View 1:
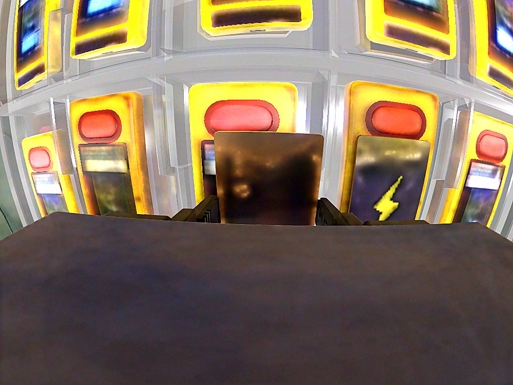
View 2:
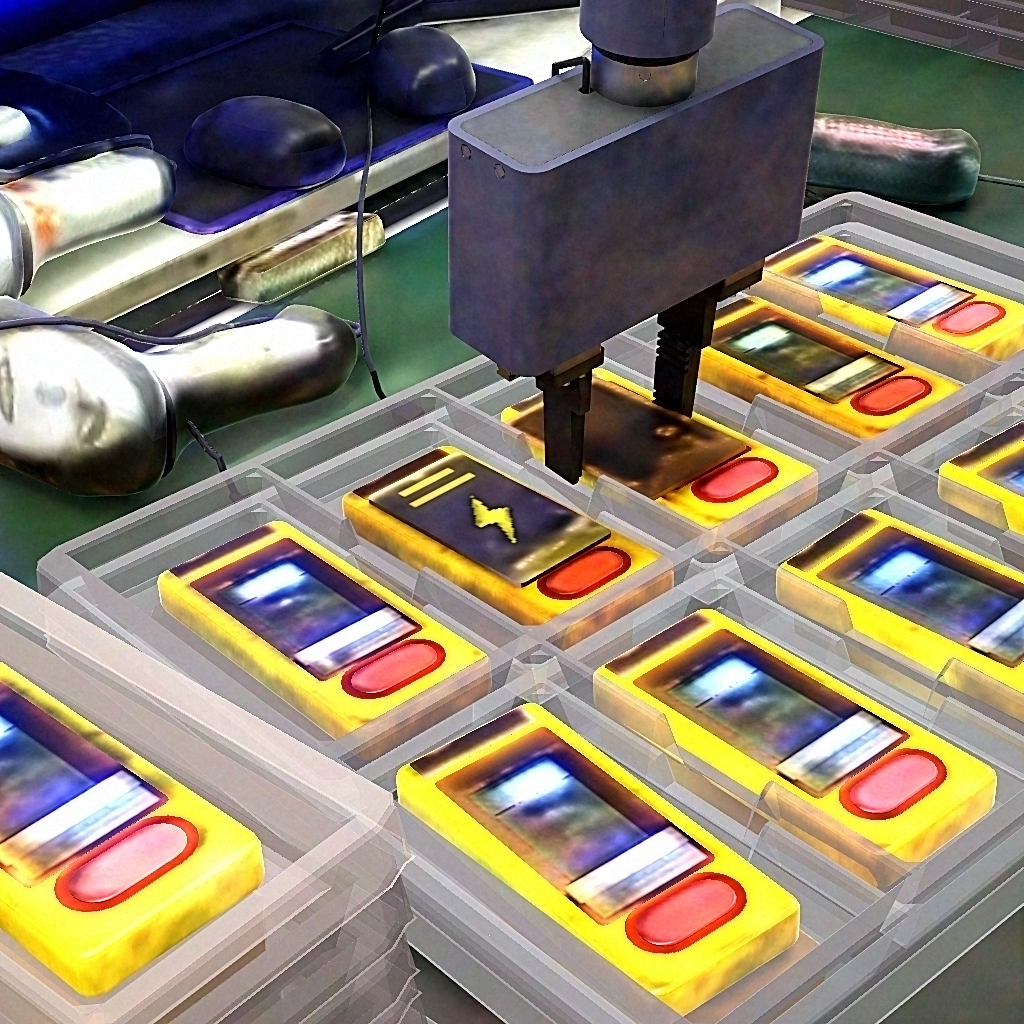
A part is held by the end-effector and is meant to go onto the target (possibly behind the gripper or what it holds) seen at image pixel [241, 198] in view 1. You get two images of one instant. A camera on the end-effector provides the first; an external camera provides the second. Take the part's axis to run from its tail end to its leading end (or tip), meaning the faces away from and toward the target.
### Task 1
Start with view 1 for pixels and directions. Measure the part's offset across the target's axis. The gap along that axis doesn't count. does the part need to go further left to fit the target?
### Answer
yes

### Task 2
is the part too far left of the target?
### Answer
no

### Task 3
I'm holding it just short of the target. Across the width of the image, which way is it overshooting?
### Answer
To the right.
